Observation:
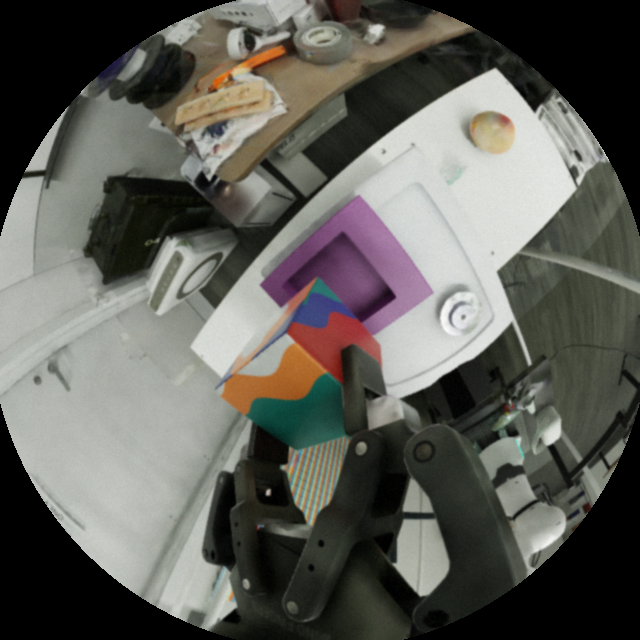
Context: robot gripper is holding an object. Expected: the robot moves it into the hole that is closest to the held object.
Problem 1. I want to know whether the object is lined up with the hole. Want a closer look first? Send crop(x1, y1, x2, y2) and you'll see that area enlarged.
crop(180, 180, 470, 470)
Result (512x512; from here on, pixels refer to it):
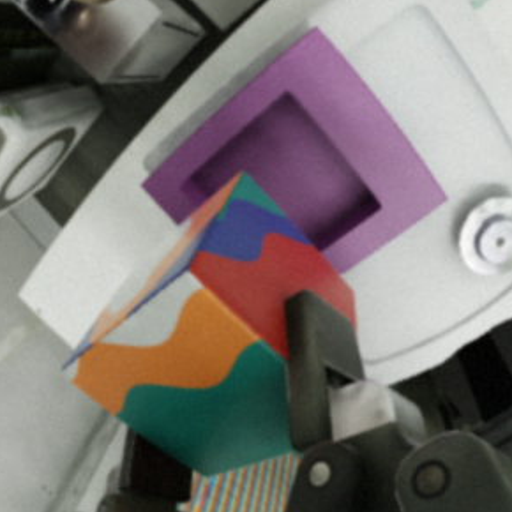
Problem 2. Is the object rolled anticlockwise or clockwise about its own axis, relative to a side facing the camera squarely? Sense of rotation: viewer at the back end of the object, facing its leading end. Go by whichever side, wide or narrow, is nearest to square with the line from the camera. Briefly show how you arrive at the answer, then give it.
Across its leading end, its midline runs from (183, 221) to (293, 328)
Square to the camera, that would run from (165, 252) to (317, 303)
So it's rolled about 31° clockwise
Answer: Clockwise
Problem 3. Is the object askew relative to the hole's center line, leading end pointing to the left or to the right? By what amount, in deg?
0 degrees
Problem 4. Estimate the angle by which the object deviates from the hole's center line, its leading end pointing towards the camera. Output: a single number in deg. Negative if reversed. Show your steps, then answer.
Leading end at (241, 278)
50 mm back along its center line: (204, 386)
If it were straight, that would be at (208, 374)
The difference has a component of 13.0 px further from the camera
At about 2.75 px/mm, that's 13.0 / 2.75 = 4.7 mm
Its back end leans asin(4.7 / 50) = 5° that way, so its leading end points nearer to the camera
Answer: +5
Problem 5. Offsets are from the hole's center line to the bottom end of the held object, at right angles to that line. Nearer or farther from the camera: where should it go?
nearer
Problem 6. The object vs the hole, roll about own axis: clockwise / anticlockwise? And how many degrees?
Anticlockwise, 1 degree
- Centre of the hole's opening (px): (279, 195)
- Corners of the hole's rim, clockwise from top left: (177, 186), (287, 88), (383, 207), (271, 287)
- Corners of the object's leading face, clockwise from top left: (135, 264), (244, 168), (356, 291), (239, 358)
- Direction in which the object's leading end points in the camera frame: [0.17, -0.49, 0.86]
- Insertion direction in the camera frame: [0.15, -0.41, 0.90]
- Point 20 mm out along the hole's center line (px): (275, 211)
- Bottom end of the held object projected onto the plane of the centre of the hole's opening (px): (256, 235)
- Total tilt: 5 degrees
